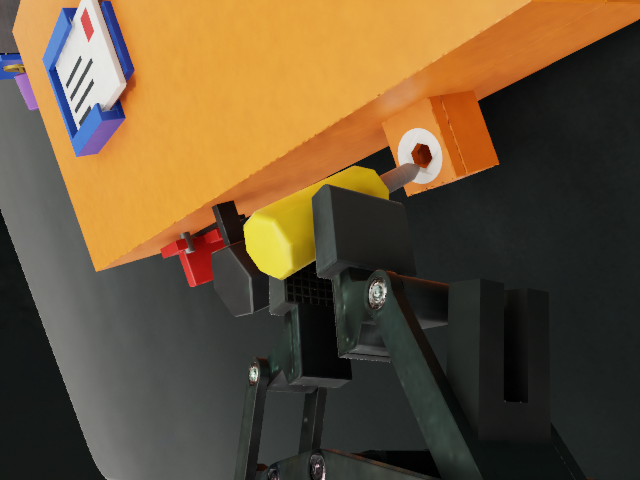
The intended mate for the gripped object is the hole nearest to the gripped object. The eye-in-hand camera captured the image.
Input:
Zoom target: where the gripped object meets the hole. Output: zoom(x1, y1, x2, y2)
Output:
zoom(340, 100, 460, 220)
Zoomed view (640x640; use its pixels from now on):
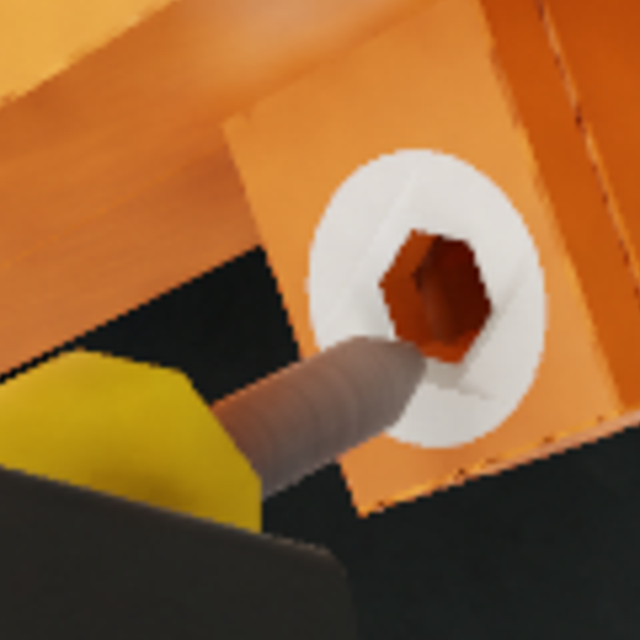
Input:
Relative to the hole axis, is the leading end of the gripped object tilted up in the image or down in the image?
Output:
up
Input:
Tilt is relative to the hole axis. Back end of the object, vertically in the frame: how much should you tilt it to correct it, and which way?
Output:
7.5°, up
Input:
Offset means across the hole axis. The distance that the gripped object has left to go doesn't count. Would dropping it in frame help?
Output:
No
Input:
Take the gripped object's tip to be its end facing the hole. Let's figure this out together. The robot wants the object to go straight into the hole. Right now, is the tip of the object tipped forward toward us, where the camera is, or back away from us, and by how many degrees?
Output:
Back away from us, 3.8 degrees.
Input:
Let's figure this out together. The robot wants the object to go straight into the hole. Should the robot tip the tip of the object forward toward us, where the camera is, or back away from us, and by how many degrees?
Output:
Forward toward us, 3.8 degrees.
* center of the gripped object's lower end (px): [409, 361]
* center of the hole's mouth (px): [423, 301]
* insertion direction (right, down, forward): [0.74, -0.26, 0.62]
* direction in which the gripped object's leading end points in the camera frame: [0.66, -0.37, 0.65]
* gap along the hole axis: 2.0 mm
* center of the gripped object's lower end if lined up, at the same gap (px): [397, 307]
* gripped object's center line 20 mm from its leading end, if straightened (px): [134, 437]
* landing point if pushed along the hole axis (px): [434, 354]
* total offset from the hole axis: 2.7 mm
